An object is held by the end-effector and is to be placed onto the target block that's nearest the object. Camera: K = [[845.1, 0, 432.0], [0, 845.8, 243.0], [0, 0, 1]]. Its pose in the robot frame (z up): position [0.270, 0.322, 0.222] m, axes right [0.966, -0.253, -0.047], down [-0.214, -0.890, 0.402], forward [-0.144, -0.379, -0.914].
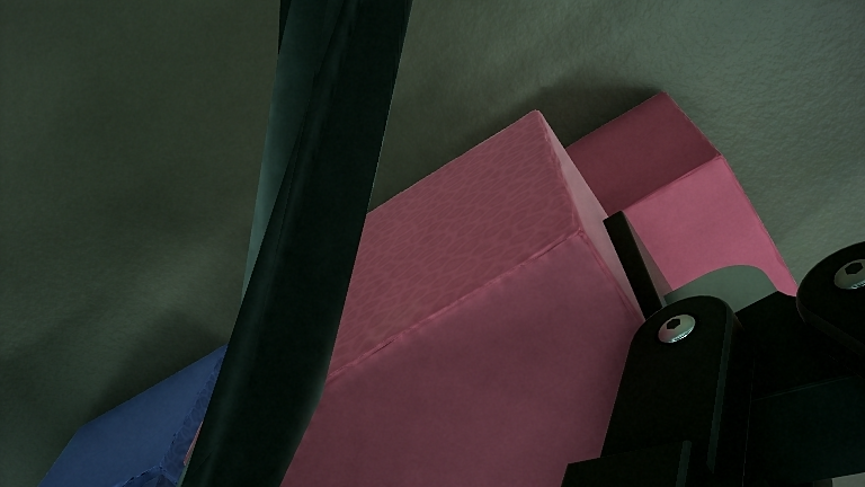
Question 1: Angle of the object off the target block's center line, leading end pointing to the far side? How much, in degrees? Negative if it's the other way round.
0

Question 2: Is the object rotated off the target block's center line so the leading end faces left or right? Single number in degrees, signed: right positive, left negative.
1

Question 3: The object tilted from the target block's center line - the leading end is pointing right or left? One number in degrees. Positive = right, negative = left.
1

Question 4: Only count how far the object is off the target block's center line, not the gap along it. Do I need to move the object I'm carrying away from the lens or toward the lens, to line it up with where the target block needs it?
I need to move it away from the lens.

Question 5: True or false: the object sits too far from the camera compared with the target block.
False

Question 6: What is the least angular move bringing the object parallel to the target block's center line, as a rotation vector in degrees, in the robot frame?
[0, 1, 0]

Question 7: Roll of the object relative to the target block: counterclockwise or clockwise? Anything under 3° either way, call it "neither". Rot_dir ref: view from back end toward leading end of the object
neither

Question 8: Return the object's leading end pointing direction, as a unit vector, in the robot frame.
[0.01, -0.01, -1.00]

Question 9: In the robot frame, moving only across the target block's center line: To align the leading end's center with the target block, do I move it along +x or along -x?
+x

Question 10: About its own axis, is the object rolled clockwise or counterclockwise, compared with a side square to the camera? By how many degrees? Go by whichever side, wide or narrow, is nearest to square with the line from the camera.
33° counterclockwise
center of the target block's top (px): [661, 334]
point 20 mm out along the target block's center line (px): [681, 385]
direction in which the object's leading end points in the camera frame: [0.06, -0.40, 0.92]
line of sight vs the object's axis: 28°
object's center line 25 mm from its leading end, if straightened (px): [486, 378]
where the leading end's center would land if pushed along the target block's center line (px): [484, 272]
